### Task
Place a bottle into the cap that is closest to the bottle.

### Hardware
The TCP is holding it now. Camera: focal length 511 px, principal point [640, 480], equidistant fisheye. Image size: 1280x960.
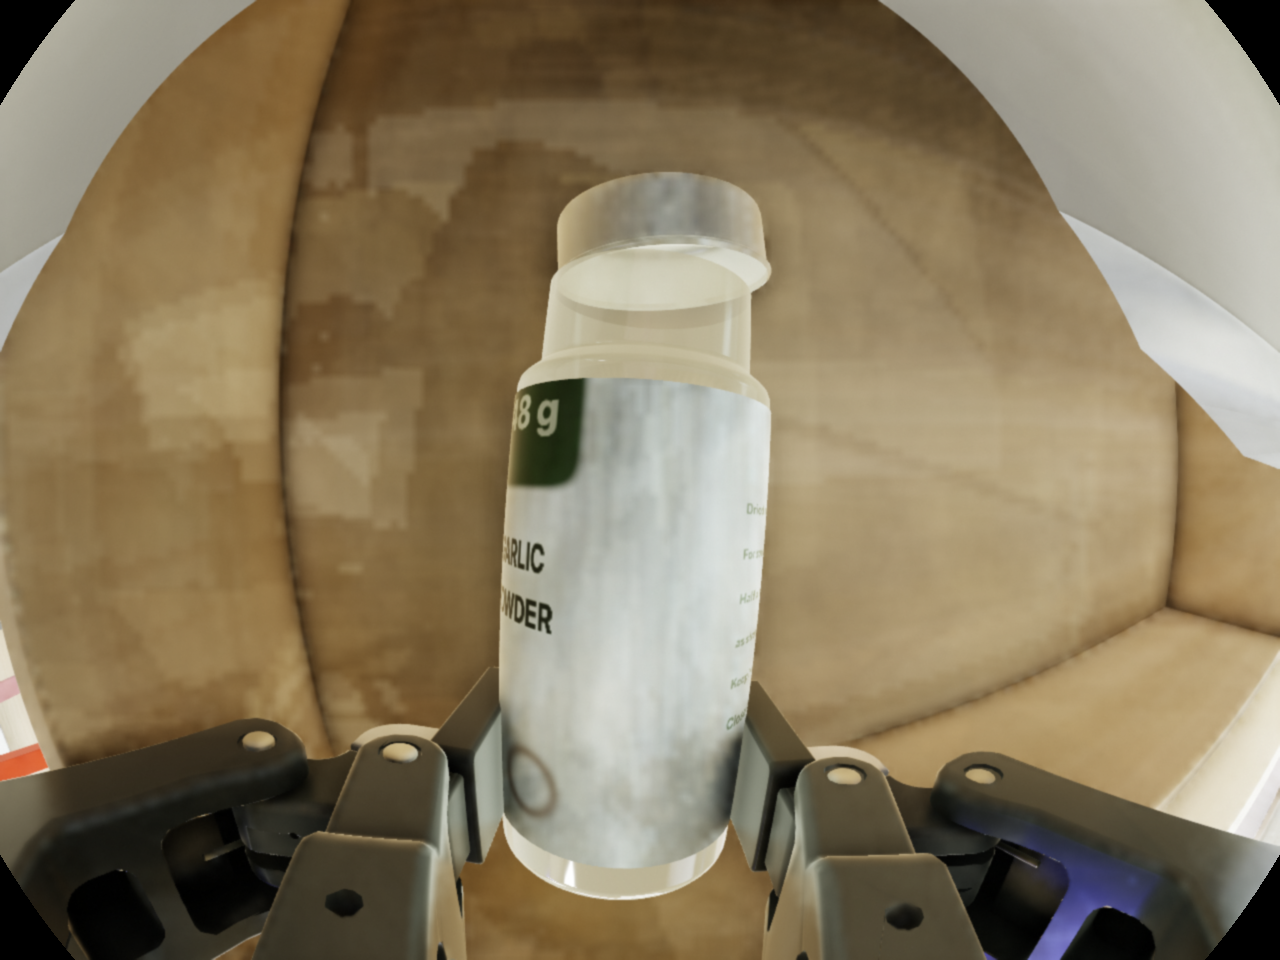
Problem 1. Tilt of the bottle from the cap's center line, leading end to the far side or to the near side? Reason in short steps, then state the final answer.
If it were straight, the bottle would be seen about 73° from end-on
It's seen about 67° from end-on
Its rear end leans 73 - 67 = 6° to the near side, so its leading end points to the far side
Final answer: Far side
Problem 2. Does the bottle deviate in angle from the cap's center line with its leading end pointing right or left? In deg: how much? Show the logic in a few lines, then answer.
Leading end at [650, 295]
50 mm back along its center line: [631, 579]
If it were straight, that would be at [665, 573]
The difference has a component of 33.1 px left
At about 5.73 px/mm, that's 33.1 / 5.73 = 5.8 mm
Its rear end leans asin(5.8 / 50) = 7° that way, so its leading end points right
Final answer: 7 degrees right
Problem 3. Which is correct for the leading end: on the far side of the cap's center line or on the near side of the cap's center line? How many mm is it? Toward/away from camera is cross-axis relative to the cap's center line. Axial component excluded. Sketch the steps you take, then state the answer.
Leading end at [650, 295], cap at [663, 282]
Gap along the axis ≈ 3.8 mm
Pushed straight in, it lands at [649, 276]
Its miss has a component of 6.7 px to the near side
Scale that way ≈ 1.7 px/mm
Offset = 6.7 / 1.7 = 3.9 mm
Final answer: 3.9 mm to the near side
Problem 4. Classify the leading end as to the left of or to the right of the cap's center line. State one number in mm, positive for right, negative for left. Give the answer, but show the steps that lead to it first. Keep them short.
Leading end at [650, 295], cap at [663, 282]
Gap along the axis ≈ 3.8 mm
Pushed straight in, it lands at [649, 276]
Its miss has a component of 13.6 px left
Scale that way ≈ 5.43 px/mm
Offset = 13.6 / 5.43 = 2.5 mm
Final answer: -2.5
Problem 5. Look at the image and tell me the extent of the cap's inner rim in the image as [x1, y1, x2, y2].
[559, 242, 767, 309]
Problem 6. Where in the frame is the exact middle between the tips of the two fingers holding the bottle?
[620, 720]
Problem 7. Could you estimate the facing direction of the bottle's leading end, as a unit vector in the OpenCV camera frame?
[0.07, -1.00, 0.04]
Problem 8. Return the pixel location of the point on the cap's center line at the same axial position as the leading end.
[664, 301]
